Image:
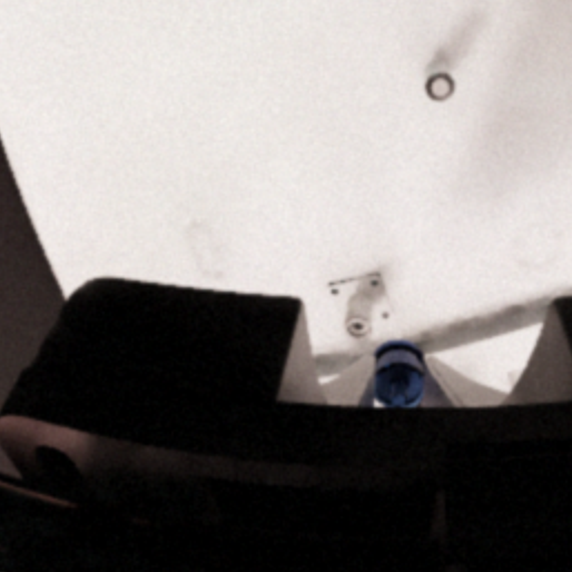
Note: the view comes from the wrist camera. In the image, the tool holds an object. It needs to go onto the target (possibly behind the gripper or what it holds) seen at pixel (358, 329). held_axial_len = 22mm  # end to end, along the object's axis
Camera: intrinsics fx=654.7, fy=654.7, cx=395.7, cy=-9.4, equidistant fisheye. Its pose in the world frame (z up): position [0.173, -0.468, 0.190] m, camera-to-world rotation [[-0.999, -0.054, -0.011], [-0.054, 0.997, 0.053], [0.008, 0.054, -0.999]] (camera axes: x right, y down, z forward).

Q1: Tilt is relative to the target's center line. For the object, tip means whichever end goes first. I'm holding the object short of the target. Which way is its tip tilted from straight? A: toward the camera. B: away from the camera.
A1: B
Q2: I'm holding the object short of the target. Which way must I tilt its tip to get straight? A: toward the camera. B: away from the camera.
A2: A
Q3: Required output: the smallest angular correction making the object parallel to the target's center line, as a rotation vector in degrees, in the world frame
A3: [-12, -1, 0]
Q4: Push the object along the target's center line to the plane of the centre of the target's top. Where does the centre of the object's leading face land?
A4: x=397, y=318
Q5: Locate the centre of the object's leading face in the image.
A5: x=398, y=363
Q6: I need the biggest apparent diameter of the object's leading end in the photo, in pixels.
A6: 56 px
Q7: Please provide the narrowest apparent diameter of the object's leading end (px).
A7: 48 px
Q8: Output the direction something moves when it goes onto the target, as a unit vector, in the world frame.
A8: [0.00, 0.00, -1.00]
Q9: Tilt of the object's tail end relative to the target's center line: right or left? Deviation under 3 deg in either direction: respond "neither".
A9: neither
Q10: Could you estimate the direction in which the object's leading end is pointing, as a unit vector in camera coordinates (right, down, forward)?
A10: [-0.01, 0.15, 0.99]
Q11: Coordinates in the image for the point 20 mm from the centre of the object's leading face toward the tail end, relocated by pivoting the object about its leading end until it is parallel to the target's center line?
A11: x=399, y=411
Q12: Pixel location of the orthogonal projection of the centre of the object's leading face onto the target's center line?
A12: x=354, y=375
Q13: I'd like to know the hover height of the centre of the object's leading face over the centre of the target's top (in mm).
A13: 23.0 mm
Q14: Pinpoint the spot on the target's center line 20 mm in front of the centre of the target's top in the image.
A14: x=354, y=368
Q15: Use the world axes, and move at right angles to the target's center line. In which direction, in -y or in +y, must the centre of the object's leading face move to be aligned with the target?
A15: +y
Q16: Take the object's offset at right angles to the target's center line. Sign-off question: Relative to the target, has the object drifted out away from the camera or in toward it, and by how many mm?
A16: In toward the camera, 4.5 mm
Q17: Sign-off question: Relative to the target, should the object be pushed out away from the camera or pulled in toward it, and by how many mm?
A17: Out away from the camera, 4.5 mm
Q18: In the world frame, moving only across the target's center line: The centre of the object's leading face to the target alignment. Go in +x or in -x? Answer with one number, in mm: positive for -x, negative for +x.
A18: -11.1
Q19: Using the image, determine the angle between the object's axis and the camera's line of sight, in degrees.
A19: 24 deg
